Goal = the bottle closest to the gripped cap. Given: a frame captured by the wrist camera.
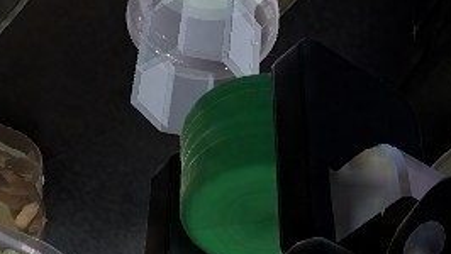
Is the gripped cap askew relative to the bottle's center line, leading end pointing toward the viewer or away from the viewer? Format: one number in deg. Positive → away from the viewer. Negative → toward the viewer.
2

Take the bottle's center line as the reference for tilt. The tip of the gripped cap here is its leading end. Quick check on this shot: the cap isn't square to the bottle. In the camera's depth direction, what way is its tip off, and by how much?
Away from the camera, 2°

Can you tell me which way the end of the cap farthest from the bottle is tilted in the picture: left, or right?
Right

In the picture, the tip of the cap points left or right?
left
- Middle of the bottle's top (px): (193, 95)
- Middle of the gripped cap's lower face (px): (265, 129)
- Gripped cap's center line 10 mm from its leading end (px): (267, 177)
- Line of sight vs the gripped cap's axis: 45°
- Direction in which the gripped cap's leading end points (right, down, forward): [0.01, -0.73, 0.68]
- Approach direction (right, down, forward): [0.07, -0.75, 0.65]
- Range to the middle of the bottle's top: 16.2 cm
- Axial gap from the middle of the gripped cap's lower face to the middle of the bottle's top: 5.8 mm
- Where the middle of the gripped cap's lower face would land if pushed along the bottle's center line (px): (267, 101)
